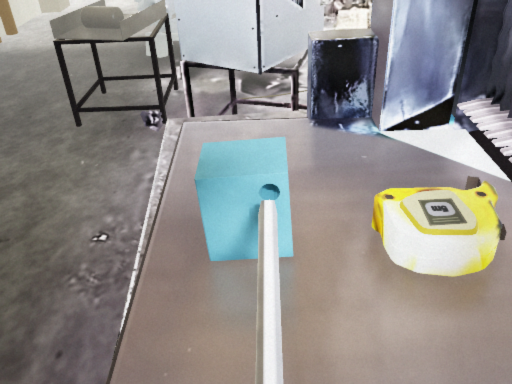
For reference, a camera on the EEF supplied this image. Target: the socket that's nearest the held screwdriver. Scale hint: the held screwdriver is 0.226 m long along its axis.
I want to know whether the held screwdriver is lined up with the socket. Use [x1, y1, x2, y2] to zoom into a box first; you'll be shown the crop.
[200, 160, 300, 260]
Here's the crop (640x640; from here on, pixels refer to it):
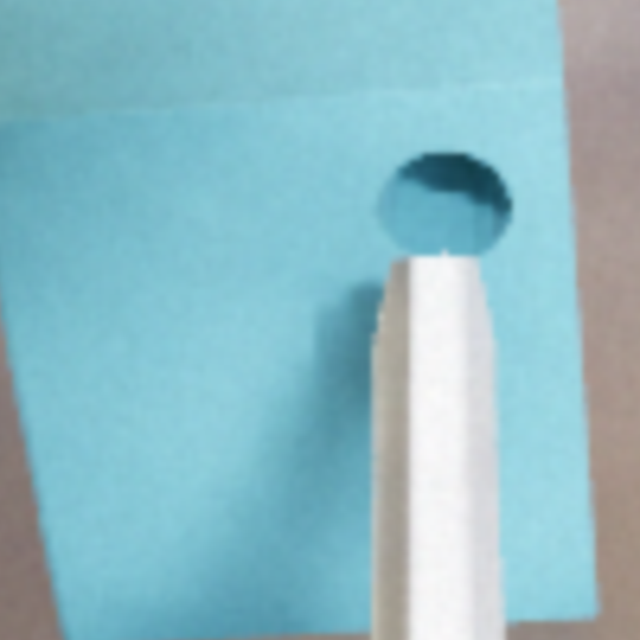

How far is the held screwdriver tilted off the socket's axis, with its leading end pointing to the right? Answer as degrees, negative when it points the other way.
1

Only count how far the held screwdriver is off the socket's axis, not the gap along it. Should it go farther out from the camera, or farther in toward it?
Farther out from the camera, 3.9 mm.

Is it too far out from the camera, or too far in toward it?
Too far in toward the camera, 3.9 mm.

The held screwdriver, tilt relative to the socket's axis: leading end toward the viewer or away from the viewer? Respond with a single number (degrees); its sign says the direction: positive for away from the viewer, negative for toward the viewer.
2

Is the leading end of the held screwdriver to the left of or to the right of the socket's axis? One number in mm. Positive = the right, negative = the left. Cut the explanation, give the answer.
-0.7
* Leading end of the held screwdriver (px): [433, 259]
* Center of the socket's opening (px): [442, 207]
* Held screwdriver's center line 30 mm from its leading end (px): [429, 518]
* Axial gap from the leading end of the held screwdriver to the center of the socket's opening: 12.6 mm
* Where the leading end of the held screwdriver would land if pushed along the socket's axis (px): [433, 164]
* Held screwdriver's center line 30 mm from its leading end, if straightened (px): [436, 531]
